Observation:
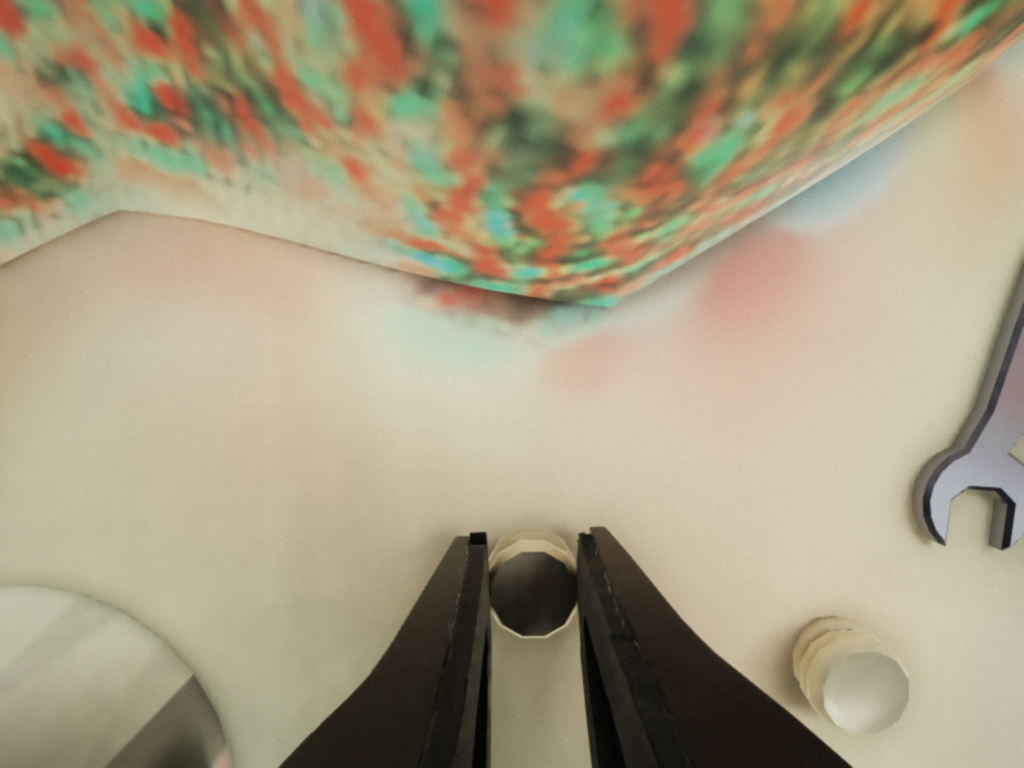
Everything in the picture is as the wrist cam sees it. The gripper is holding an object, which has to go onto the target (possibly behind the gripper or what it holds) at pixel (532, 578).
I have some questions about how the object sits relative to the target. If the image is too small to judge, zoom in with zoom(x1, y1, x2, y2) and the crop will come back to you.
zoom(430, 510, 590, 670)
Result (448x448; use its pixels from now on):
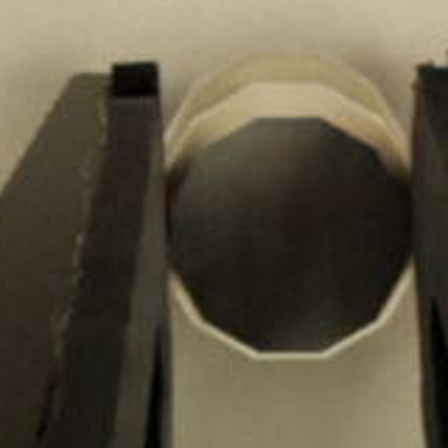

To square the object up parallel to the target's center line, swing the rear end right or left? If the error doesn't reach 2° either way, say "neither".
neither

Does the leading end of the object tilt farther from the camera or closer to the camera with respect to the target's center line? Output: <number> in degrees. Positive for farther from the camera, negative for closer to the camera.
4

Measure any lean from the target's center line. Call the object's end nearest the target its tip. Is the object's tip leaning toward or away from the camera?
It's leaning away from the camera.

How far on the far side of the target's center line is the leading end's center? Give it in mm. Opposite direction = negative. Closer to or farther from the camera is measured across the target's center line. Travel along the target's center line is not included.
-0.2
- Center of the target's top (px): [286, 190]
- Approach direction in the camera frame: [0.00, -0.07, 1.00]
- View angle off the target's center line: 23°
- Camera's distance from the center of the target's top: 11.0 cm
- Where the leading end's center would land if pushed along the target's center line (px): [285, 187]
